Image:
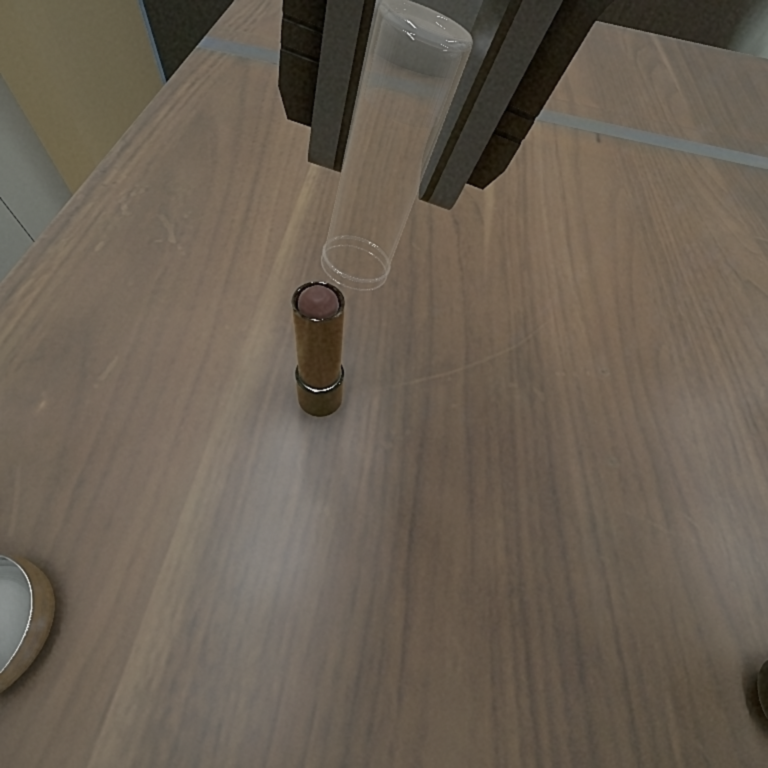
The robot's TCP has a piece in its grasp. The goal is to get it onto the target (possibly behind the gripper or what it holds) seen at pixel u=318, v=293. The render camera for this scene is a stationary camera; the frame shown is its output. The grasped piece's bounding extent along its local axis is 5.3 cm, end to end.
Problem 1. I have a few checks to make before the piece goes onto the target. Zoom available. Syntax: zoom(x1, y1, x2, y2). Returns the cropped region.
zoom(240, 160, 430, 350)
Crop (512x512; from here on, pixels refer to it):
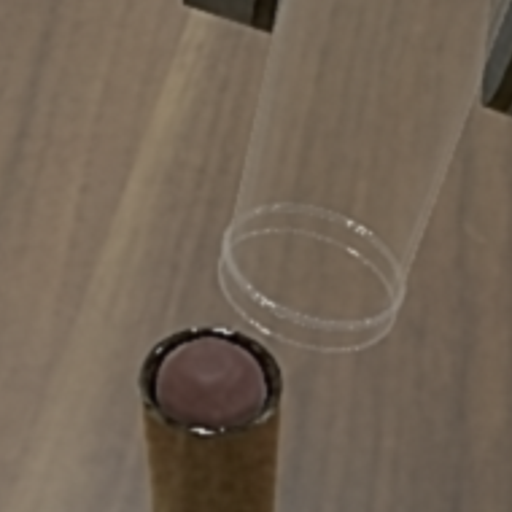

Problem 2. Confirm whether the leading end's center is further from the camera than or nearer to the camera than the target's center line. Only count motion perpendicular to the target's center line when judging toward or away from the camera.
further

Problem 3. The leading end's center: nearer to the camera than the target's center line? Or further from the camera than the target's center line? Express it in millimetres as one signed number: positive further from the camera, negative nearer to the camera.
2.5

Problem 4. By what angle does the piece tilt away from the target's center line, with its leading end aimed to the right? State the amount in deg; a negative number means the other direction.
-10

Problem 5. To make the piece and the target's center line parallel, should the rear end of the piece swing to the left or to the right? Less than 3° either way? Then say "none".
left

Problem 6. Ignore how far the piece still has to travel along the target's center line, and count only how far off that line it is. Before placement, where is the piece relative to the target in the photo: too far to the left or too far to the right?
It's too far to the right.

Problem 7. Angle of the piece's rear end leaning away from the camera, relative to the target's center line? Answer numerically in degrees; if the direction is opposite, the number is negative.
7

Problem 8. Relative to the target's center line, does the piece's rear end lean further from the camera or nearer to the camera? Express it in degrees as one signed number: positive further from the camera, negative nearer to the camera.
7
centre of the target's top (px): [210, 359]
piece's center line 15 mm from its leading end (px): [348, 154]
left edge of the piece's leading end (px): [217, 269]
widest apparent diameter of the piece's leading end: 184 px
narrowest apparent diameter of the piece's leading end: 111 px
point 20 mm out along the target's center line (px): [207, 202]
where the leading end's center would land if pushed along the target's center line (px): [303, 346]
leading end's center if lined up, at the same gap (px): [209, 301]
